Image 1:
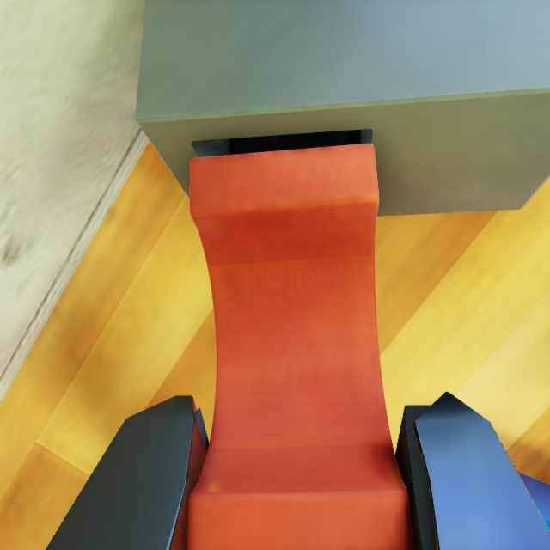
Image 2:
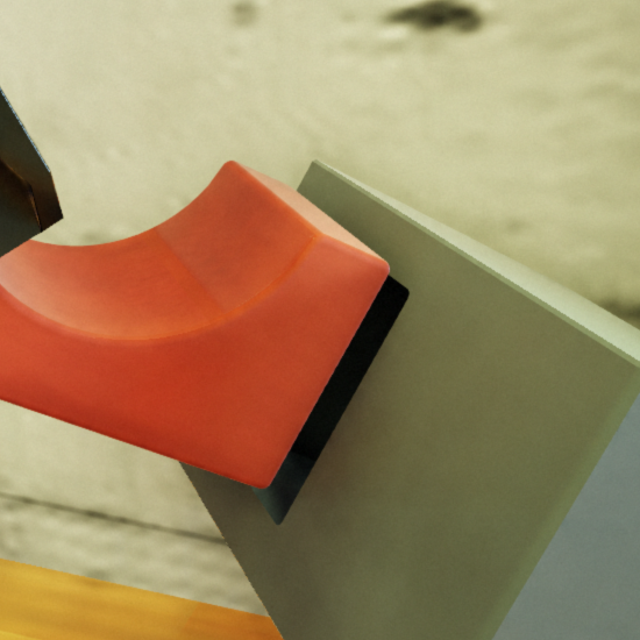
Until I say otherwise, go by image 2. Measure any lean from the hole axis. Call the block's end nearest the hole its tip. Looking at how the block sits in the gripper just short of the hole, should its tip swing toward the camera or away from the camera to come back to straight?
Its tip should swing 2° toward the camera.
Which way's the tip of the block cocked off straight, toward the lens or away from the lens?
Away
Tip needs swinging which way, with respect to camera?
Toward the camera.
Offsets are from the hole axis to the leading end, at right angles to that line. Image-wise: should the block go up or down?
Down
